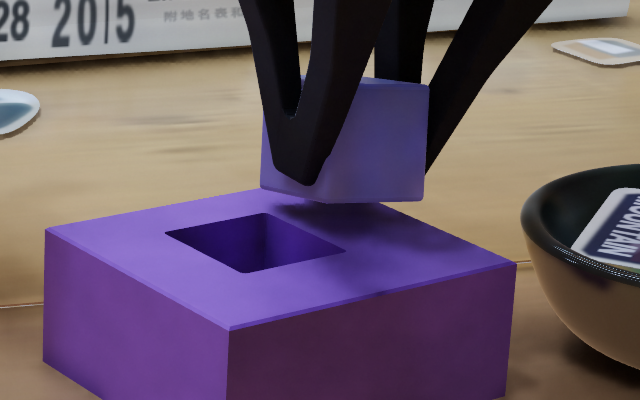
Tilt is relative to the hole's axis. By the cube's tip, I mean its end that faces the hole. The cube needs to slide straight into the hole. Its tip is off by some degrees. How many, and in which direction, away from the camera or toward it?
12 degrees, toward the camera.

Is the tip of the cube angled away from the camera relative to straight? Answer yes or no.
no

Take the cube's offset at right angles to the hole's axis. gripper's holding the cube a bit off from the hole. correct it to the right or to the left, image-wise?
to the left

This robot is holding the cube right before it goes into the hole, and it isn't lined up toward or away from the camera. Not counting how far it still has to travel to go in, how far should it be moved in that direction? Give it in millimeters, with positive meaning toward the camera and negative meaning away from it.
+21 mm

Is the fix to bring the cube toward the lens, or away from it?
Toward the lens, 21 mm.
